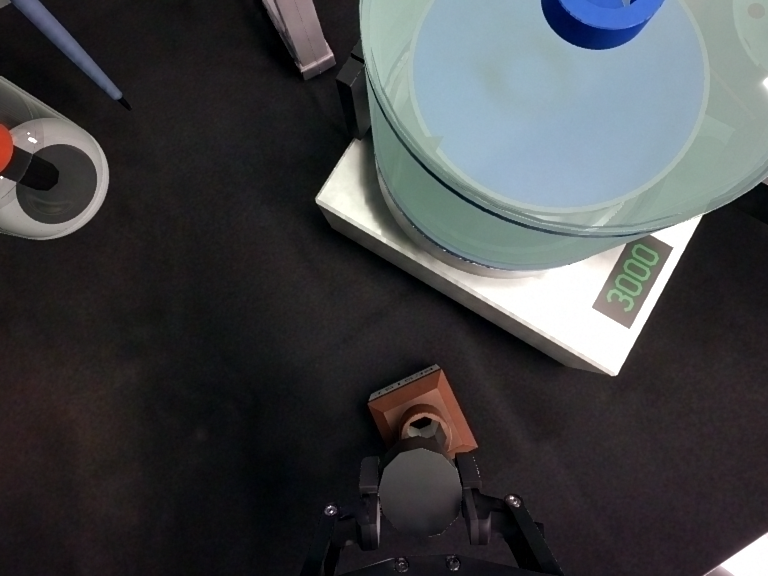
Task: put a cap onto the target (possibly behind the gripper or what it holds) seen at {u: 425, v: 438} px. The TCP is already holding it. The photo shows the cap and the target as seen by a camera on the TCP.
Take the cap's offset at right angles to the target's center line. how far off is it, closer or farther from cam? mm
farther, 14 mm

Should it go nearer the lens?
Yes

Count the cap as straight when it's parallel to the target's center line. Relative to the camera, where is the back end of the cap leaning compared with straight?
Toward the camera

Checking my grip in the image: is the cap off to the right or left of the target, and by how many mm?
Left, 7 mm

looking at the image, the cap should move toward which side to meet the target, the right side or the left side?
the right side
